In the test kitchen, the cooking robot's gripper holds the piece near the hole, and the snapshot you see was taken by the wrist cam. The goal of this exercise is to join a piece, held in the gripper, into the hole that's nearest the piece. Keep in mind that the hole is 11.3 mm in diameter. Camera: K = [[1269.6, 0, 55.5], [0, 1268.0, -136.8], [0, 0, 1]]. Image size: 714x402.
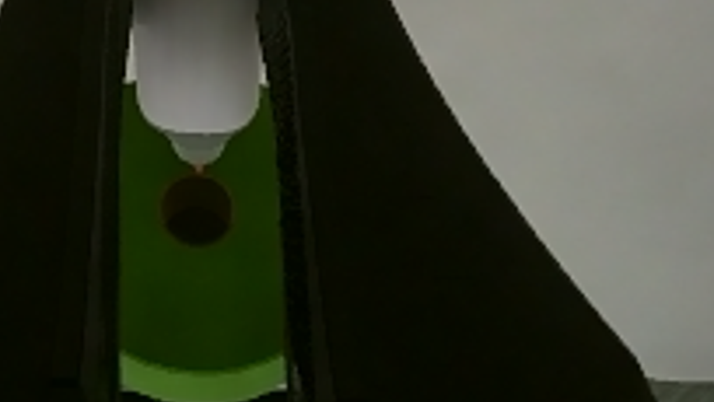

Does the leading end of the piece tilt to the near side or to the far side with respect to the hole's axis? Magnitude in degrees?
near side, 6 degrees
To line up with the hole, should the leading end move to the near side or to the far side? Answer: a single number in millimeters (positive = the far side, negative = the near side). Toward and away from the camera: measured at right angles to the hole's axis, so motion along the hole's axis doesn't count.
+1.9
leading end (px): (198, 171)
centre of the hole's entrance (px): (196, 209)
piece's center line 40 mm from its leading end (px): (197, 5)
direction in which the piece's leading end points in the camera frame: [0.08, 0.69, 0.72]
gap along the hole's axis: 18.7 mm
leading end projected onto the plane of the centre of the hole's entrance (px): (198, 221)
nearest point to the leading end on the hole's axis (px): (196, 159)
